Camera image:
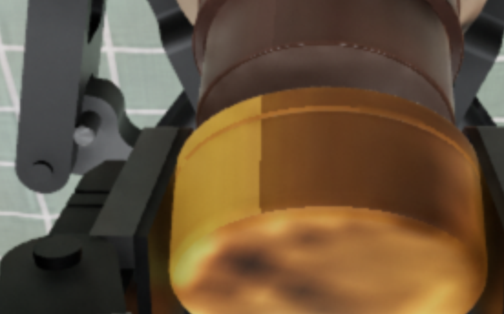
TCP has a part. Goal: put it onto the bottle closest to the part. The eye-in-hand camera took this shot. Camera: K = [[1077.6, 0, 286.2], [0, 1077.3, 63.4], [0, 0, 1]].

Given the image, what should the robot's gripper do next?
Tilt the part's tail end 5° to the near side, pivoting on its leading end. Move the part 3.2 mm to the near side. Then slide it straight on.
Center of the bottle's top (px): (324, 135)
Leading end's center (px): (326, 178)
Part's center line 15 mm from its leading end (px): (327, 281)
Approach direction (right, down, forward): [0.04, -0.71, 0.70]
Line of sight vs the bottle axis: 49°
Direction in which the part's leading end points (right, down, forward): [0.02, -0.77, 0.63]
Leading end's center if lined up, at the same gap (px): (324, 163)
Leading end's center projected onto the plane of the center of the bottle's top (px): (327, 150)
